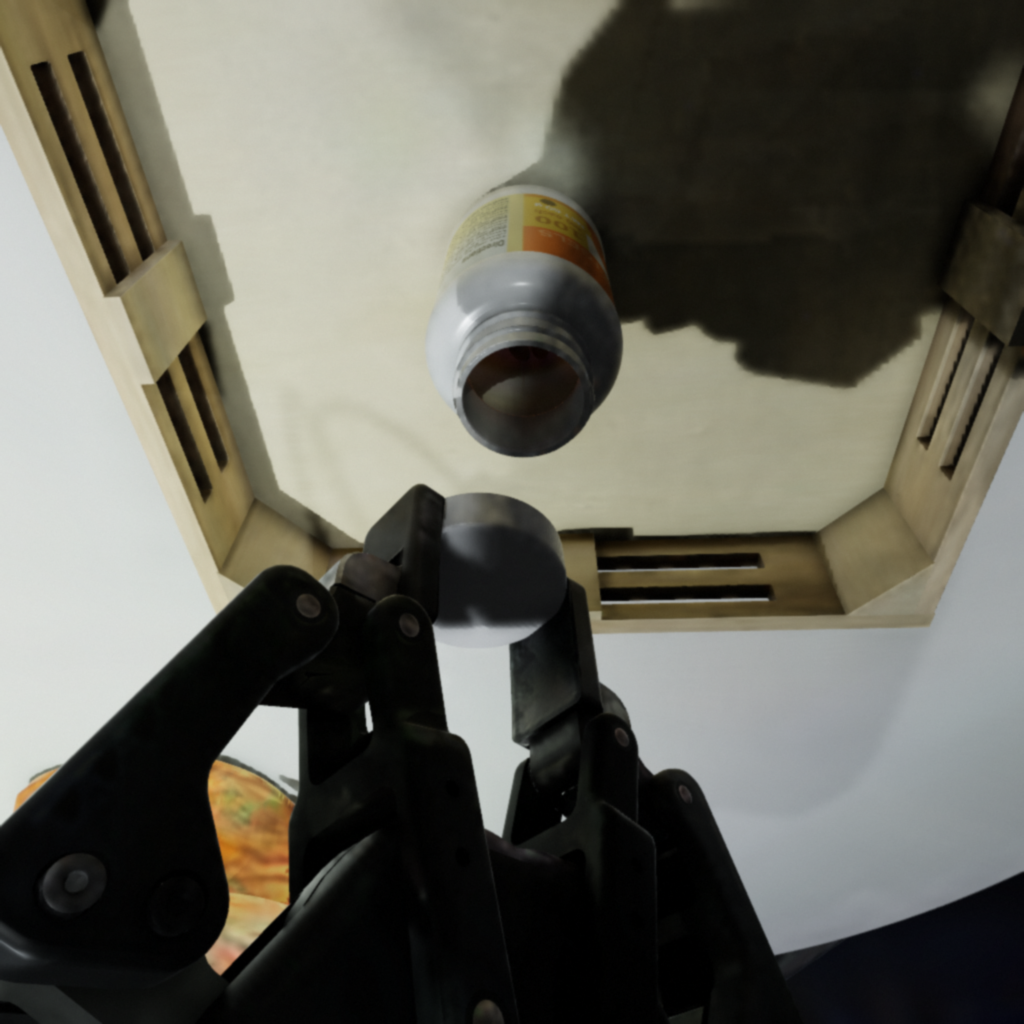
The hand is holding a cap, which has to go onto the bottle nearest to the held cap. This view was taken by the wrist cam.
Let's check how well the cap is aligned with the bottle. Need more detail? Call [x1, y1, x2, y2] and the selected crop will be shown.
[220, 290, 680, 750]
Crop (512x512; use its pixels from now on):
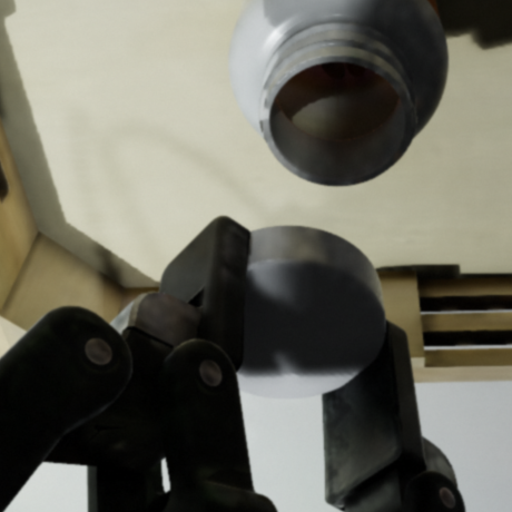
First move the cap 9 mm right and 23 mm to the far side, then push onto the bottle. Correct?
No. That move goes the wrong way. Tilt the cap's tail end 4 degrees left, pivoting on its leading end. Shift the cap 9 mm right and 23 mm to the near side. Then push it straight on.
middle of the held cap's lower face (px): [288, 299]
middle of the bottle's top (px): [337, 125]
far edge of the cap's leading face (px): [286, 364]
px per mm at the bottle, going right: 4.3
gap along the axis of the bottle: 35 mm
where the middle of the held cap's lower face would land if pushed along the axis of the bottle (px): [295, 203]
